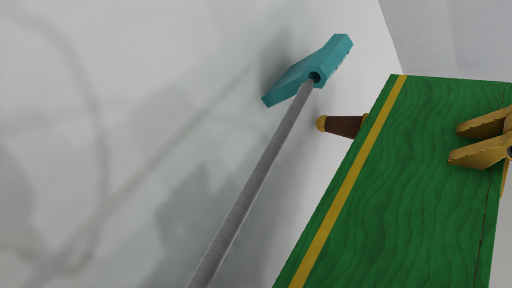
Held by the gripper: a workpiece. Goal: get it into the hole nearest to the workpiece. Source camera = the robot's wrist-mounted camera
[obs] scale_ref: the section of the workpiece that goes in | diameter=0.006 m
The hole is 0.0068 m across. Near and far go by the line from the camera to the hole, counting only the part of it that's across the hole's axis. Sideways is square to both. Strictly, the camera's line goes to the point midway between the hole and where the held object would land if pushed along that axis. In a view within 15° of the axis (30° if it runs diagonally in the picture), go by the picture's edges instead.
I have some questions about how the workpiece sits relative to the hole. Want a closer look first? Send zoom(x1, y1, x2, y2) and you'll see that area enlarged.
zoom(260, 30, 360, 130)
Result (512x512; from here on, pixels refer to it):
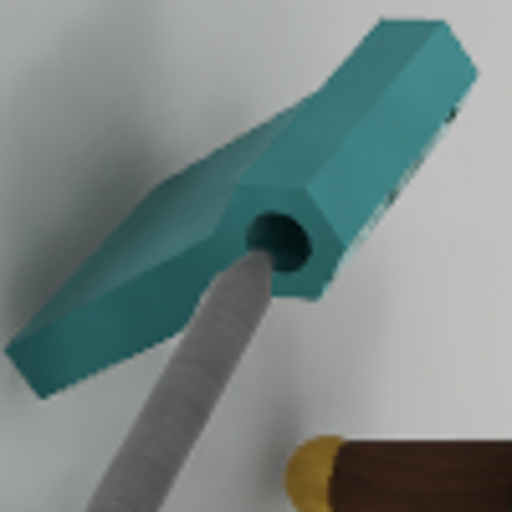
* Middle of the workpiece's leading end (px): (260, 258)
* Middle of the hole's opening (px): (277, 243)
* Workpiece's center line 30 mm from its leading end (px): (161, 440)
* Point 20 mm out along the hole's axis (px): (195, 344)
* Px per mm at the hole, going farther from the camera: 8.4
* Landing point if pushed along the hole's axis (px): (289, 223)
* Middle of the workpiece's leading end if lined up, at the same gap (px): (249, 278)
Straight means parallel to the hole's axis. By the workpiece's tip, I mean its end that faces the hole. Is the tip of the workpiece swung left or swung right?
It's swung left.
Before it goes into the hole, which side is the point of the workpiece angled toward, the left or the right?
It's angled toward the left.
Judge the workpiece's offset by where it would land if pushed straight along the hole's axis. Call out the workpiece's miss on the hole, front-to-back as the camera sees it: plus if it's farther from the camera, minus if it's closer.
-3 mm
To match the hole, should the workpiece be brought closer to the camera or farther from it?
Farther
